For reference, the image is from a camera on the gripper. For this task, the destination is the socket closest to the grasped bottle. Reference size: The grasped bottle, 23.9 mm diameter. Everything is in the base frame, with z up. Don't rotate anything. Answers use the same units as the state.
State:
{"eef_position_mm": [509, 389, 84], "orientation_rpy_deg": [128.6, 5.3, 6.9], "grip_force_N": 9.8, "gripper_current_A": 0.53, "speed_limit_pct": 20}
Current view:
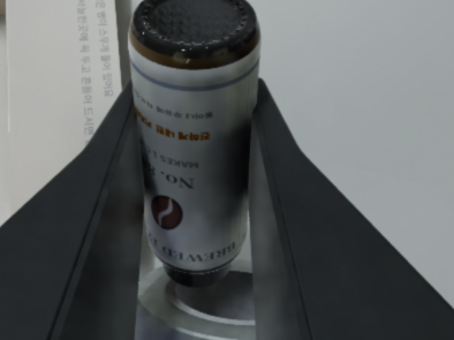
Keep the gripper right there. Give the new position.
[509, 389, 84]
